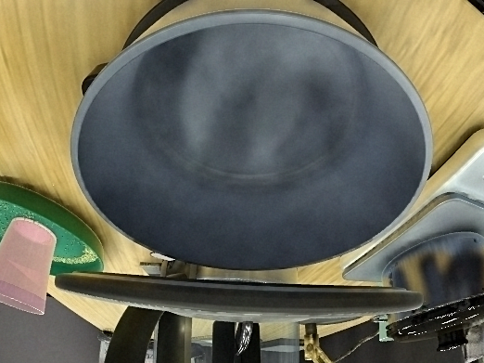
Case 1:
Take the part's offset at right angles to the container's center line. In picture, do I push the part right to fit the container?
Yes

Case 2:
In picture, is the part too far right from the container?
No

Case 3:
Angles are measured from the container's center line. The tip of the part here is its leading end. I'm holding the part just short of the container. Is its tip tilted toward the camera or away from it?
Toward the camera.

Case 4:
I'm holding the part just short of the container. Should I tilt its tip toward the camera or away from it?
Away from the camera.

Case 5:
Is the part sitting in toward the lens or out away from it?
out

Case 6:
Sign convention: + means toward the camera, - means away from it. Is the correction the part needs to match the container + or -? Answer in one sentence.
The correction is +.

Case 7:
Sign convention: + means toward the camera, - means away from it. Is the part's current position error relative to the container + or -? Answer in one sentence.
The error is -.

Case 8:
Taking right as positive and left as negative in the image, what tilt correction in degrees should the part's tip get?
-2°
